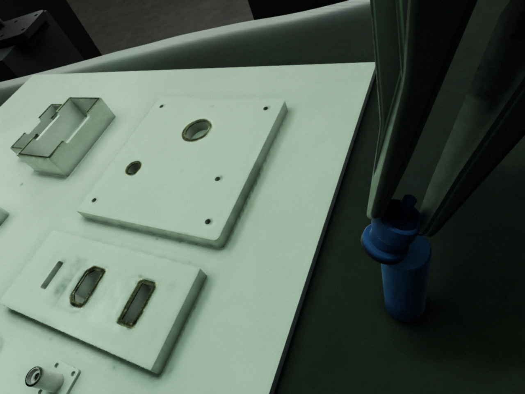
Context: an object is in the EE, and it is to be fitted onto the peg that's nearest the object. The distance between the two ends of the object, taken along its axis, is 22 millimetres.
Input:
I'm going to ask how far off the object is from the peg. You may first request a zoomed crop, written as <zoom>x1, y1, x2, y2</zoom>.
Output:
<zoom>300, 150, 480, 330</zoom>
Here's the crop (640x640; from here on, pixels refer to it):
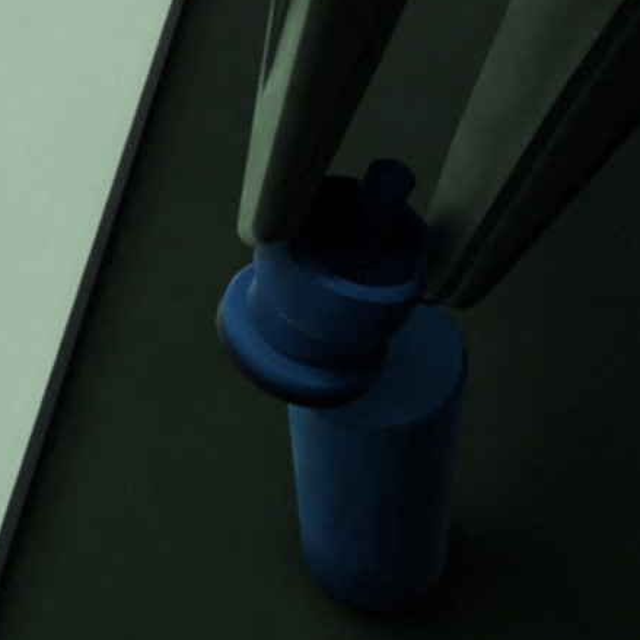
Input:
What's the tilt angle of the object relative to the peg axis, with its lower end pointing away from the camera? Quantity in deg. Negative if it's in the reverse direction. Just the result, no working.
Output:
-9
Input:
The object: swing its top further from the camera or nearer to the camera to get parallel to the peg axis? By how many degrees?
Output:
Nearer, 9°
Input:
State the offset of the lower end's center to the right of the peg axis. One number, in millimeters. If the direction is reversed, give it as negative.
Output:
-6.5
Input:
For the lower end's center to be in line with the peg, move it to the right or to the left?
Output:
Right
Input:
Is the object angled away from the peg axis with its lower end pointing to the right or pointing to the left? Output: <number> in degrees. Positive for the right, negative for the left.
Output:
-21
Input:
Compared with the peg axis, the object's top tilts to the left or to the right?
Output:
Right
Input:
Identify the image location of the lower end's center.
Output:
[295, 341]
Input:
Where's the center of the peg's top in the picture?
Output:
[373, 352]
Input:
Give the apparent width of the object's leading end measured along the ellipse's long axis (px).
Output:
172 px
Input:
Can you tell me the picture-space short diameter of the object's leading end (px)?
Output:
121 px
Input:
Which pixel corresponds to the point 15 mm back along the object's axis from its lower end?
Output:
[358, 233]
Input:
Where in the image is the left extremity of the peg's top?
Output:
[281, 351]
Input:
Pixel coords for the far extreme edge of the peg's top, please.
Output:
[368, 277]
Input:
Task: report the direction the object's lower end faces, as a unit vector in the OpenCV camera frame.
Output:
[-0.09, 0.68, 0.73]
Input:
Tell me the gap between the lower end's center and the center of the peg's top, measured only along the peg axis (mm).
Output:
7.6 mm
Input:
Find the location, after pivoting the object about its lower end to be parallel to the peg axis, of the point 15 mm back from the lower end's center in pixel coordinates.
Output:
[287, 249]
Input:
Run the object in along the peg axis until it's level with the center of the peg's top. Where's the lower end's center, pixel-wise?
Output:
[299, 381]
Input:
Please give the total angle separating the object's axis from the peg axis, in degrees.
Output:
23°
